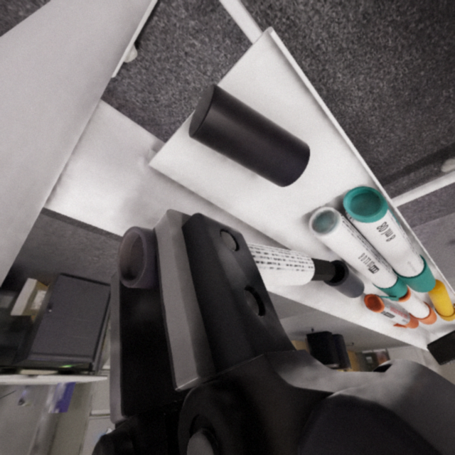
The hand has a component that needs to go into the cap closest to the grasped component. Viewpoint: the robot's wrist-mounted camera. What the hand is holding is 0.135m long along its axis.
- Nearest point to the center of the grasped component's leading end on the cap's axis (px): (323, 263)
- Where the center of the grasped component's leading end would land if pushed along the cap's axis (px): (336, 279)
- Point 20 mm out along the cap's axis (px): (323, 264)
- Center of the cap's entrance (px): (334, 272)
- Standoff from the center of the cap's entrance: 21 mm

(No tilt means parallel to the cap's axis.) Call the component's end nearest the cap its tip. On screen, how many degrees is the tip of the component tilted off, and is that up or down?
15.2°, up

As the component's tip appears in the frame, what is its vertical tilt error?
Tip tilted up
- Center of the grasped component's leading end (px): (325, 270)

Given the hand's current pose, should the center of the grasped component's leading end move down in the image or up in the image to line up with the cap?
Up

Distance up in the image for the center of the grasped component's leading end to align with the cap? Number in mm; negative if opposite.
+5
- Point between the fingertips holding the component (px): (167, 248)
